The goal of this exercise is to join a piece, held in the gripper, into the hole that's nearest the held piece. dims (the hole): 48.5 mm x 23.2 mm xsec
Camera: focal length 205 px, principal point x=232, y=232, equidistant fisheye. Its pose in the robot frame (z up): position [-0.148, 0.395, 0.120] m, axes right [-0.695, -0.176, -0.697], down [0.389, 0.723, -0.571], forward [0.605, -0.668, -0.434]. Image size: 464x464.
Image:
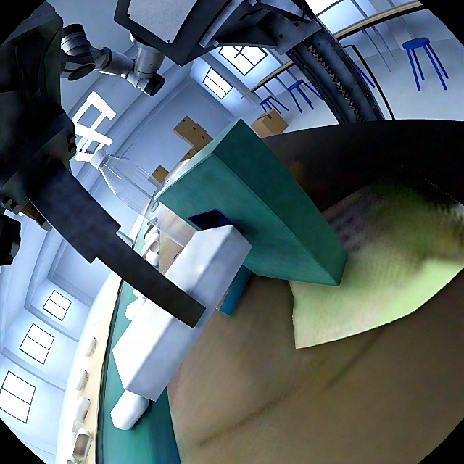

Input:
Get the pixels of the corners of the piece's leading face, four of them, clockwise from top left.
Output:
x=196, y=230, x=233, y=222, x=253, y=244, x=213, y=247
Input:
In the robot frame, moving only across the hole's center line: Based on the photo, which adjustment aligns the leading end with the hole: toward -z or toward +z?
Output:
+z
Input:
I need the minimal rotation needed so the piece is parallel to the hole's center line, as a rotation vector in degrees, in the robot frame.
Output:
[-6, 3, -5]
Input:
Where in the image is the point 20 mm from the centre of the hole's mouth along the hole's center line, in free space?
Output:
x=197, y=247
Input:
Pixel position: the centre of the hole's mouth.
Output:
x=211, y=223
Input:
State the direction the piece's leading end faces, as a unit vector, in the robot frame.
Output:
[-0.34, -0.93, -0.12]
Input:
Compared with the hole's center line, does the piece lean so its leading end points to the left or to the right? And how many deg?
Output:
right, 5°
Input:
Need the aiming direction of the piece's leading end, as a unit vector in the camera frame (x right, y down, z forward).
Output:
[0.49, -0.74, 0.47]
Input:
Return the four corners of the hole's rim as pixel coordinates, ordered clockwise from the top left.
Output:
x=186, y=217, x=216, y=209, x=242, y=231, x=207, y=234
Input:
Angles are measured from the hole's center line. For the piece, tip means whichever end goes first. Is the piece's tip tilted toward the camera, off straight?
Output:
No.
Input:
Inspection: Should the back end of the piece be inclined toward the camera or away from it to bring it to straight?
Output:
The back end should be inclined 7° away from the camera.
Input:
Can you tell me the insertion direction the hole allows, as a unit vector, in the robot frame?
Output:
[-0.42, -0.91, 0.00]
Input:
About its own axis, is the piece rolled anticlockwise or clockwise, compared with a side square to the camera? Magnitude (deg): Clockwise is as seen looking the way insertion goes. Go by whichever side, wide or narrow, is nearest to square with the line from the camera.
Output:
clockwise, 25°
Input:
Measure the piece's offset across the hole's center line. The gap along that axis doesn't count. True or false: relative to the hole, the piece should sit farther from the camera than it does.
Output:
True
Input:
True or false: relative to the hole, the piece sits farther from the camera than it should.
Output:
False
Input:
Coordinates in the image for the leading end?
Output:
x=222, y=237
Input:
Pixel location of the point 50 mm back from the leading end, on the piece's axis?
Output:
x=179, y=300
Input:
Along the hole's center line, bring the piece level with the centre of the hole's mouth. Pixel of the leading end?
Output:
x=227, y=226
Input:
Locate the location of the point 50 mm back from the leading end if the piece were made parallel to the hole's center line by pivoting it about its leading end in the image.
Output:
x=184, y=304
